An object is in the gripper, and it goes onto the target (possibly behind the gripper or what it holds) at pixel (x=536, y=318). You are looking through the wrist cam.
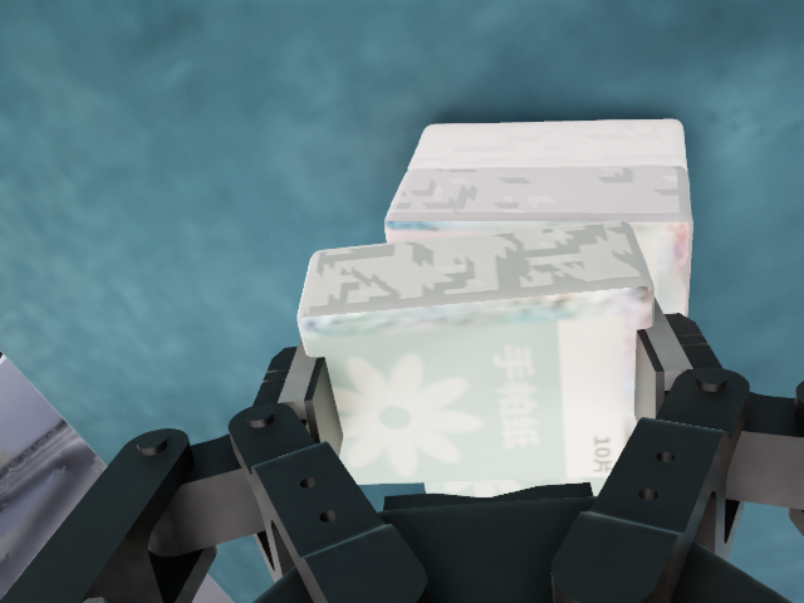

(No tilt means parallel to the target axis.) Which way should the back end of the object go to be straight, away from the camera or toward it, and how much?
Away from the camera, 2.8 degrees.

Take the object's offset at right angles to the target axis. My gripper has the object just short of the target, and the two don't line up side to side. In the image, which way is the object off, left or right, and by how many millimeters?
Left, 13.0 mm

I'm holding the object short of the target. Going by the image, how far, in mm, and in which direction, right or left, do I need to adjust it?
13.0 mm, right

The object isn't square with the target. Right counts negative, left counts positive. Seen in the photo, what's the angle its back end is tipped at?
-10.7°

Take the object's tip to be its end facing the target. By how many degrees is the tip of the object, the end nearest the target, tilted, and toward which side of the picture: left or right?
10.7° to the left

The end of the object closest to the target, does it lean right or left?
It leans left.
